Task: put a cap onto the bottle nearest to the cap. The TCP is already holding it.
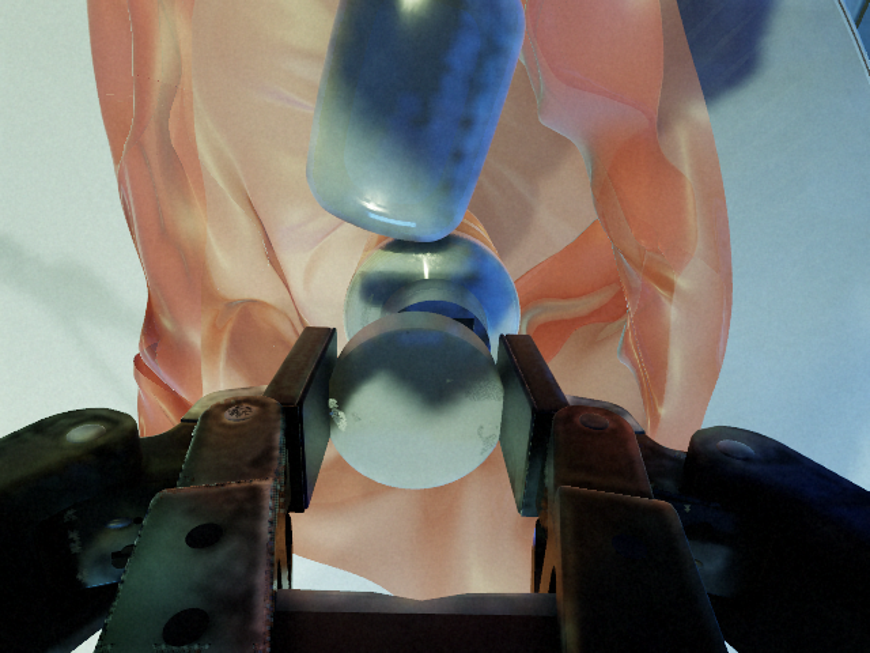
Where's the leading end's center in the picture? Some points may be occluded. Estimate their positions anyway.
[415, 390]
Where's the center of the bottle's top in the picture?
[434, 353]
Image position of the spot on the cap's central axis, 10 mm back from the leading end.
[415, 412]
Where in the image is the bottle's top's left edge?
[376, 355]
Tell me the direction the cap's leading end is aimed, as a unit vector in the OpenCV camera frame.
[-0.03, -0.35, 0.94]
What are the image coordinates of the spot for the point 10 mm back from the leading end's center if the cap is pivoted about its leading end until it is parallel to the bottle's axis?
[415, 414]
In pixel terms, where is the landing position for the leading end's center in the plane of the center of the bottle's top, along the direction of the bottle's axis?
[416, 352]
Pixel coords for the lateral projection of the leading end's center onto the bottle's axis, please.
[436, 391]
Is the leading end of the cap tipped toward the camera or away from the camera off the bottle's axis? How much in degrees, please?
away, 3°
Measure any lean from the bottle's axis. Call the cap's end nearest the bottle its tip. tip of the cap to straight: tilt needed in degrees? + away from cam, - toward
-3°
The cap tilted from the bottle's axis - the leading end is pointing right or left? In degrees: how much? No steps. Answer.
0°
